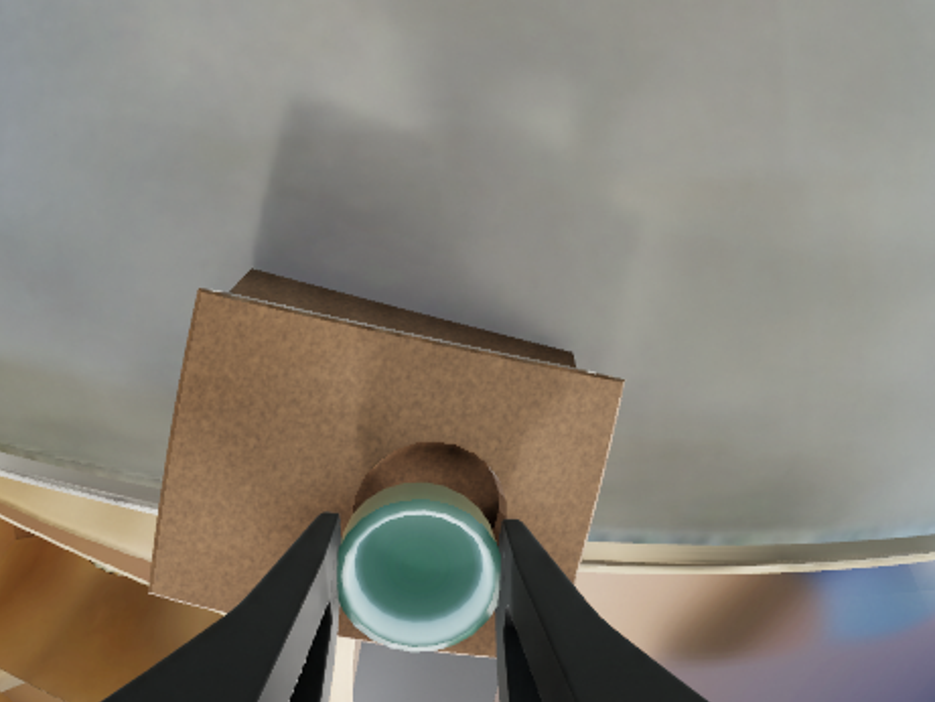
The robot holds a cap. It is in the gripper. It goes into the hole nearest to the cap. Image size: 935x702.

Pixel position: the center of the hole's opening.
x=430, y=517

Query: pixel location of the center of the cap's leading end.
x=418, y=555

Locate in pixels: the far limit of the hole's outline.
x=452, y=583

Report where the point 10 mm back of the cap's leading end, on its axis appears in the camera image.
x=418, y=577

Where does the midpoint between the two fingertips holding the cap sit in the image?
x=419, y=543

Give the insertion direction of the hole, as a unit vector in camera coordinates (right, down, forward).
[-0.12, 0.04, 0.99]

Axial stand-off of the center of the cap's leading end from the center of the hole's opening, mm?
8.7 mm

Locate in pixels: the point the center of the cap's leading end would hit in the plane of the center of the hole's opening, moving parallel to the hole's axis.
x=413, y=539

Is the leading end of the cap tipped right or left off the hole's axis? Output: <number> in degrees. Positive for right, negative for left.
+5

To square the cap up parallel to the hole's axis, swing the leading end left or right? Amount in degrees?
Left, 5°

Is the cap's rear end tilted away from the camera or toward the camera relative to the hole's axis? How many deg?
Toward, 2°

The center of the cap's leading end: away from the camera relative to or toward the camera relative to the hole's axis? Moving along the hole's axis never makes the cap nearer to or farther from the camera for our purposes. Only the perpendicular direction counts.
Away

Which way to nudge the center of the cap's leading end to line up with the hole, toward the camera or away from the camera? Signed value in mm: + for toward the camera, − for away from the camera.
+3.5
